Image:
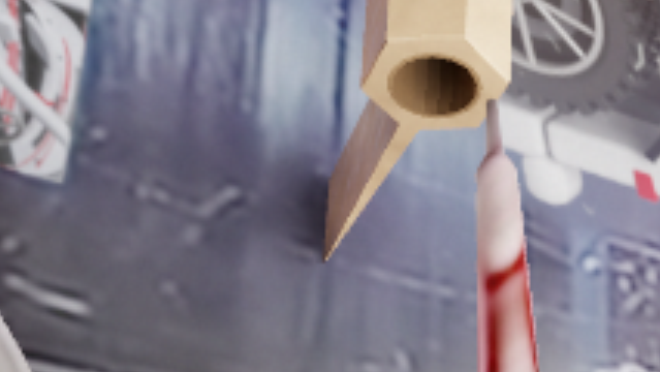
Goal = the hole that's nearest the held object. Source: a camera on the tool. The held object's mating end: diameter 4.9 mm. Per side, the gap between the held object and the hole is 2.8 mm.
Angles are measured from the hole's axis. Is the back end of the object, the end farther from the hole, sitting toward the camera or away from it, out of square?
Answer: Toward the camera

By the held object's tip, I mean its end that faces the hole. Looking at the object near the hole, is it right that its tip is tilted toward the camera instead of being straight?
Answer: No

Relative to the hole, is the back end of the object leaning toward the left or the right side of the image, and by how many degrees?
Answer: Toward the right side, 4 degrees

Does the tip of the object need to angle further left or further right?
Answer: Further right

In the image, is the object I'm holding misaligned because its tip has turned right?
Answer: No

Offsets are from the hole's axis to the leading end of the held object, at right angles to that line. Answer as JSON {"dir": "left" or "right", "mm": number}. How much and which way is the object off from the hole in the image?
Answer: {"dir": "right", "mm": 7.1}
